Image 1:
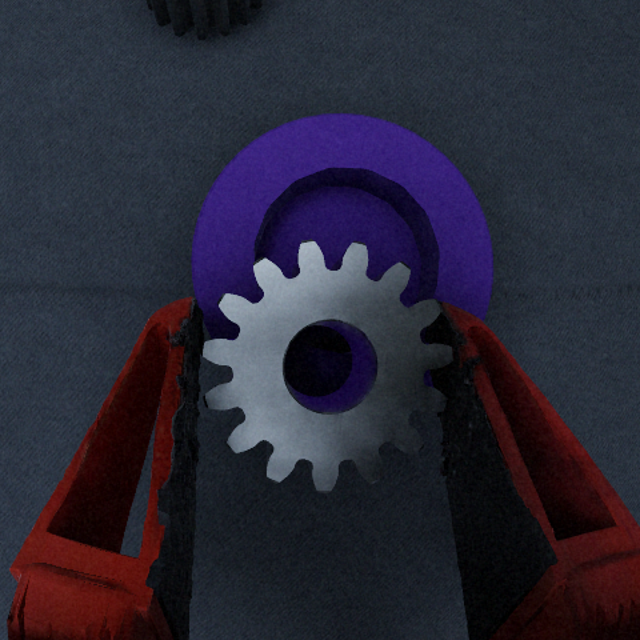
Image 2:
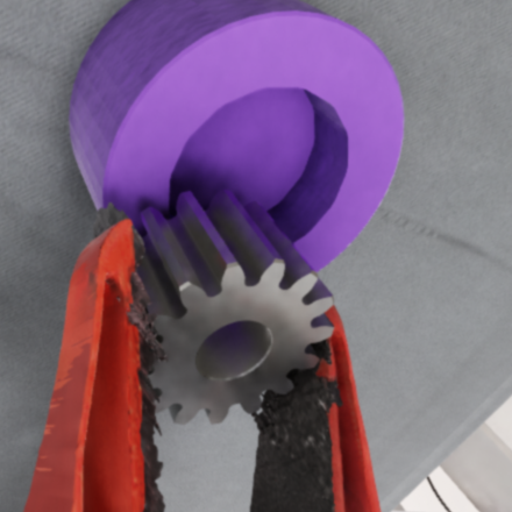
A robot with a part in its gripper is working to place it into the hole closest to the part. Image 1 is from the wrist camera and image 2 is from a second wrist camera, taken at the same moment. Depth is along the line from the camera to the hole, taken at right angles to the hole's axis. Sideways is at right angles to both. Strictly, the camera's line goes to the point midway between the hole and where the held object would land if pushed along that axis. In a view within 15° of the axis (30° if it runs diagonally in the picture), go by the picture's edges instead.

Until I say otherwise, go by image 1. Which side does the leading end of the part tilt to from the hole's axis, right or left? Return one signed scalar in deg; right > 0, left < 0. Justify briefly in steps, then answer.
Leading end at (316,361)
20 mm back along its center line: (326,365)
If it were straight, that would be at (328,363)
The difference has a component of 1.2 px left
At about 5.79 px/mm, that's 1.2 / 5.79 = 0.2 mm
Its tail end leans asin(0.2 / 20) = 1° that way, so its leading end points right
So: +1

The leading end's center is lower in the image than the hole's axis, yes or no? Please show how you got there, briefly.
Leading end at (316,361), hole at (349,257)
Gap along the axis ≈ 6.4 mm
Pushed straight in, it lands at (313,360)
Its miss has a component of 102.2 px down in the image
Scale that way ≈ 4.5 px/mm
Offset = 102.2 / 4.5 = 22.7 mm
So: Yes

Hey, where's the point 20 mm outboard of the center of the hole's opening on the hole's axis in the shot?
(365,240)

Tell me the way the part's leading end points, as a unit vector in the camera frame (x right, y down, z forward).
[0.05, 0.20, 0.98]

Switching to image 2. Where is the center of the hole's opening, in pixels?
(260,182)

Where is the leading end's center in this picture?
(191,272)

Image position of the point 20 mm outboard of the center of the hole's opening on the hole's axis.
(304,230)

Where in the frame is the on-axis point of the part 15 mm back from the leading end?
(214,315)

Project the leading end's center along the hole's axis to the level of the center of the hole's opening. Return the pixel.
(181,256)
